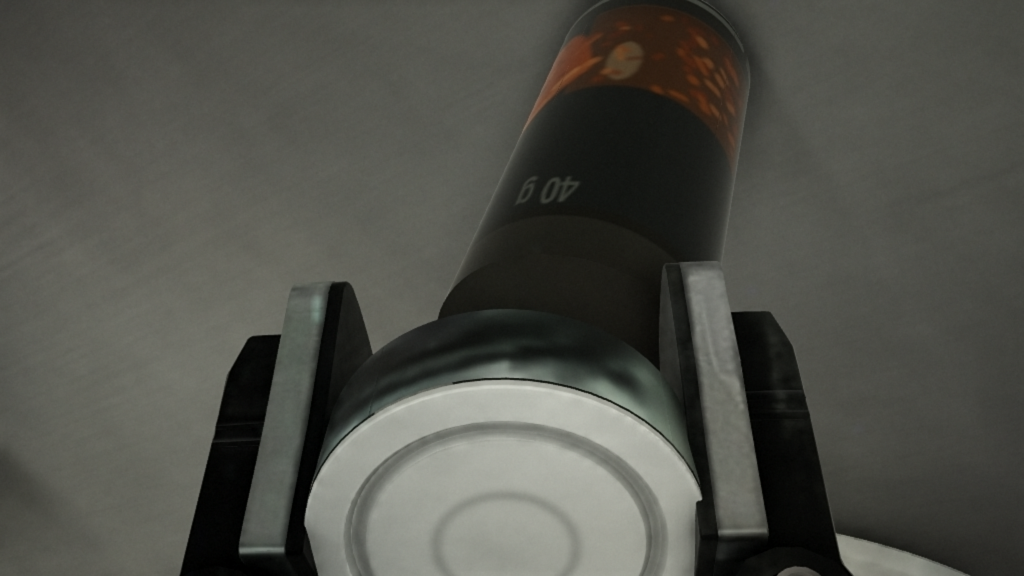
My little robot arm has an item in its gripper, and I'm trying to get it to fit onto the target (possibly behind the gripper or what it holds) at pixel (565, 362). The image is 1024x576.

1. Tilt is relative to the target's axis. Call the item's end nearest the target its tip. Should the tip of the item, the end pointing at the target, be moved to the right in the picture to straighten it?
Yes

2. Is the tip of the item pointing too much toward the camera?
No

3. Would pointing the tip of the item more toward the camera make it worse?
No

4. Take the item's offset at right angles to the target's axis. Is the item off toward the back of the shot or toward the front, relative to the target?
Toward the front

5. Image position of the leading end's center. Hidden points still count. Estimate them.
(508, 465)

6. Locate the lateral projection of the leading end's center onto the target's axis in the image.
(504, 560)

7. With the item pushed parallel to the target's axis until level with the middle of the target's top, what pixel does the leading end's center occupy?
(574, 266)

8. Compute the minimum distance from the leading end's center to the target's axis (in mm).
19 mm
